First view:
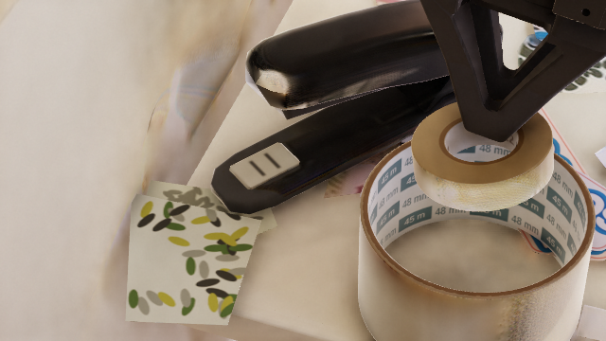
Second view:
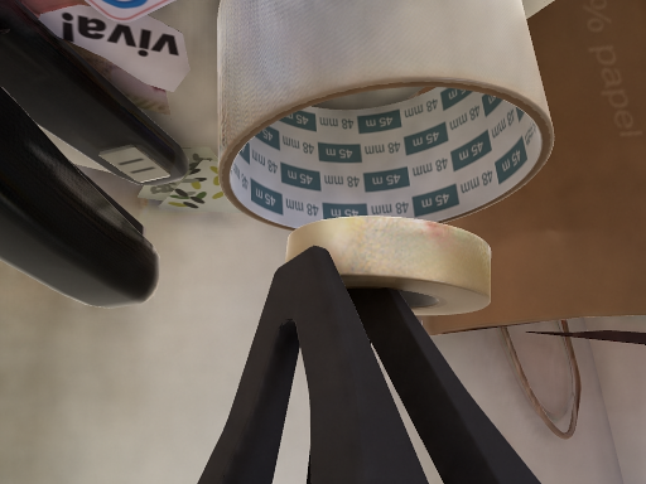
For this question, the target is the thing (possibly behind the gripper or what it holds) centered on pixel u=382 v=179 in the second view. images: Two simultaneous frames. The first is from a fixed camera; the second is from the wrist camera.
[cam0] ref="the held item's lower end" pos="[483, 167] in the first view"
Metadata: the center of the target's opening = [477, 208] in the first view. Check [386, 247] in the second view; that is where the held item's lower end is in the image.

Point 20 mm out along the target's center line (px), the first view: [481, 167]
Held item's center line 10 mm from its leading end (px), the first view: [481, 144]
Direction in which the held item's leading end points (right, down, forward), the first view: [0.13, 0.78, 0.61]
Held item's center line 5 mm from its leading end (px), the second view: [385, 268]
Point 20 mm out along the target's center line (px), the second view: [391, 255]
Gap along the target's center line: 18.6 mm
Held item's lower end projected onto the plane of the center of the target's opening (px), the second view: [378, 177]
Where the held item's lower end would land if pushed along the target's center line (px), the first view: [479, 205]
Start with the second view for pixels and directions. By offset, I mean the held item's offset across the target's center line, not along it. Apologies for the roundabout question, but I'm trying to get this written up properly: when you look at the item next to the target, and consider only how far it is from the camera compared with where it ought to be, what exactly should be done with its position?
Move it farther from the camera
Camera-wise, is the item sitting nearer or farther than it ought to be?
nearer
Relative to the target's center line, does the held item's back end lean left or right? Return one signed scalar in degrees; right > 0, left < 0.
-9.7
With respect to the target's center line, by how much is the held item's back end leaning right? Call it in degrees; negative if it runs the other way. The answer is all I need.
-9.7
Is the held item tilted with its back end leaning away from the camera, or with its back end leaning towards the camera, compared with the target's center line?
Away
